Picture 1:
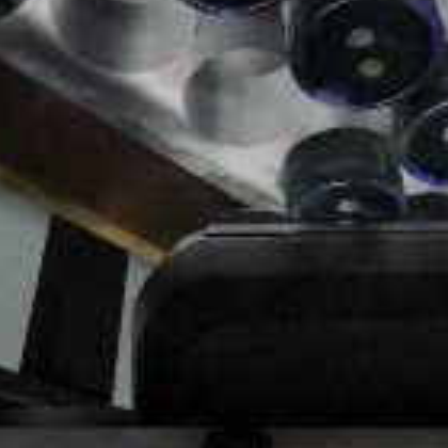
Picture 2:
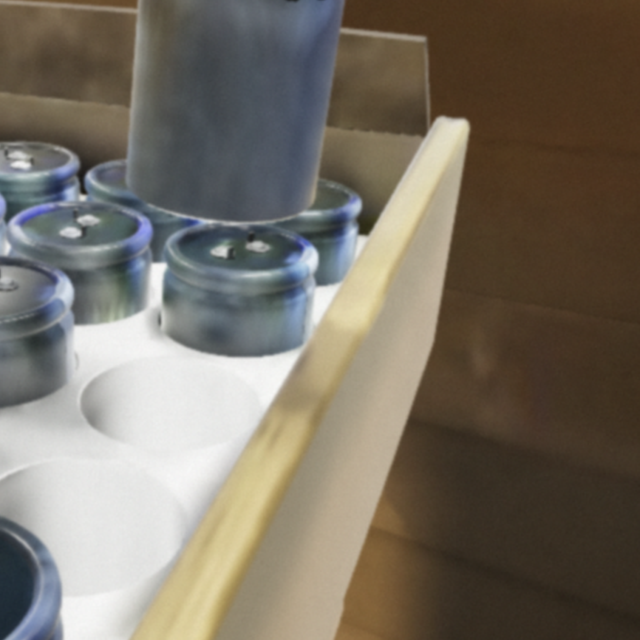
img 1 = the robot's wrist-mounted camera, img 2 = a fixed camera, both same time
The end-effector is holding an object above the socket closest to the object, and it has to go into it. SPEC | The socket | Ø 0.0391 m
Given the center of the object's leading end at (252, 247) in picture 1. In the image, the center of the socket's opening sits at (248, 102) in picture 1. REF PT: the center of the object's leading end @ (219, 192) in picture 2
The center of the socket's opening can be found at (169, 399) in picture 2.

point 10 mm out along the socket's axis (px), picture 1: (248, 126)
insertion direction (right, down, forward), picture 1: [0.00, -0.76, 0.64]
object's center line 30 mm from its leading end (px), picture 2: (235, 43)
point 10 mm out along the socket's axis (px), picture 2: (170, 358)
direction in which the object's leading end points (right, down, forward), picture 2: [-0.08, 0.91, 0.40]
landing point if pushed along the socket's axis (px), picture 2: (209, 390)
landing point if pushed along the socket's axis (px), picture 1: (249, 126)
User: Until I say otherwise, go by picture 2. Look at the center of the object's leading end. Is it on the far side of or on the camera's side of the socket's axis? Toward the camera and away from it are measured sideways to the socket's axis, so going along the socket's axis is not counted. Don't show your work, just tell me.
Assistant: far side
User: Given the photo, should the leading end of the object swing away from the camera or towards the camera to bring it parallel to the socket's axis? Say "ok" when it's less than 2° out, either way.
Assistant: ok
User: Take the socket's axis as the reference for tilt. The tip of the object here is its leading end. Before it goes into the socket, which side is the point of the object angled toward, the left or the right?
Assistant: It's angled toward the left.
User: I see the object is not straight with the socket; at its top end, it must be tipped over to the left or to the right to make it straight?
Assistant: It must be tipped to the left.
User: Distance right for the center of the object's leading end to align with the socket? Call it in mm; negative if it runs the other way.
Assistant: -8.8
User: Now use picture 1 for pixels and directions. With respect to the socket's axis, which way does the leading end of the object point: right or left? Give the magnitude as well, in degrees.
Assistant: right, 0.7°
